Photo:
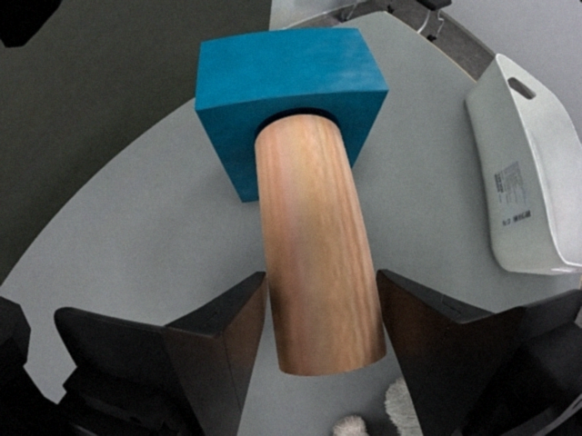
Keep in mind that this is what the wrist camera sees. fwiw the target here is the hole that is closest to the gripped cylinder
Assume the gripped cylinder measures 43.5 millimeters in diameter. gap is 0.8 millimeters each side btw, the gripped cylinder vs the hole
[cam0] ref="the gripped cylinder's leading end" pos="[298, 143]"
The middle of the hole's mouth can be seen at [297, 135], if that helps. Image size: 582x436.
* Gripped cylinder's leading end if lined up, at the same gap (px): [298, 142]
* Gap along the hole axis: 4.6 mm
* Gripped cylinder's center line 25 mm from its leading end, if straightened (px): [306, 188]
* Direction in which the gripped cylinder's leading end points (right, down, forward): [-0.13, -0.93, 0.34]
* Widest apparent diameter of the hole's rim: 88 px
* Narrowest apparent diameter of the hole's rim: 48 px
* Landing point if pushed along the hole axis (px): [296, 135]
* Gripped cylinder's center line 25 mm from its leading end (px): [305, 186]
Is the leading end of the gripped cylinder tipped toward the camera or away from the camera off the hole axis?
Away
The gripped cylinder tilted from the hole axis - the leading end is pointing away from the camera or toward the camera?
Away
